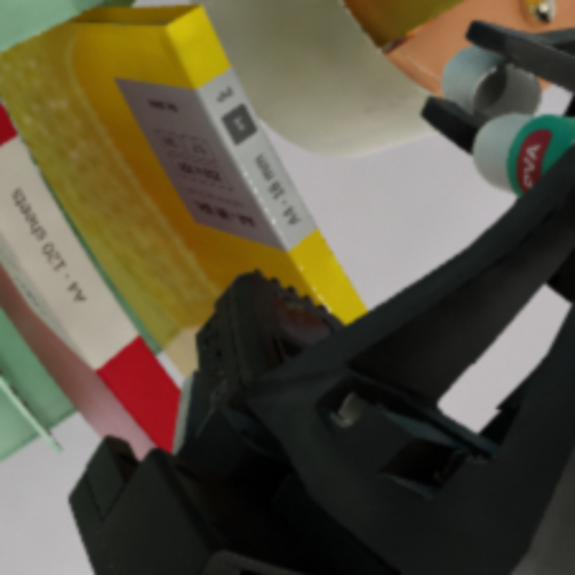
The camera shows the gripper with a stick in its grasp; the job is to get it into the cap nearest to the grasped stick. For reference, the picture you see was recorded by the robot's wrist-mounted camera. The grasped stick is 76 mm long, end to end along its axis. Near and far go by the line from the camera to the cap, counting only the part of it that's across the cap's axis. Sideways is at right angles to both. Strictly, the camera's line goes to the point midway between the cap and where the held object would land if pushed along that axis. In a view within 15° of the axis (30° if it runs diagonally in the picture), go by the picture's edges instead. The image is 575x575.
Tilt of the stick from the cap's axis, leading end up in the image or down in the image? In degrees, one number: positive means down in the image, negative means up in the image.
14.8
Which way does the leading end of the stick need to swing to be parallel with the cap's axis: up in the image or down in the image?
Up
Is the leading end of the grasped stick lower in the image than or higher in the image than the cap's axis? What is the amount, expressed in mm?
10 mm lower
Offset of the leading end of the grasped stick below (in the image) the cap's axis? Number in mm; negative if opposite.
10
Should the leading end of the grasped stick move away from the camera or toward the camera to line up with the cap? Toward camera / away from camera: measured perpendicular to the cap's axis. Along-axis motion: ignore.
Away
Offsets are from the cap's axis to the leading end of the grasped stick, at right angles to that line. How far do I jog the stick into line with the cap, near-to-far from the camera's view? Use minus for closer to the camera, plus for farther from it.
+4 mm
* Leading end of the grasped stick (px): [501, 149]
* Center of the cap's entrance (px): [506, 101]
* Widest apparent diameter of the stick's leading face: 70 px
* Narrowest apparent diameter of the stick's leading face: 58 px
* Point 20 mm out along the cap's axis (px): [543, 128]
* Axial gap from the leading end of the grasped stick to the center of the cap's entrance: 19 mm
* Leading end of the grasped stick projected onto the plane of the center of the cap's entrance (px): [469, 122]
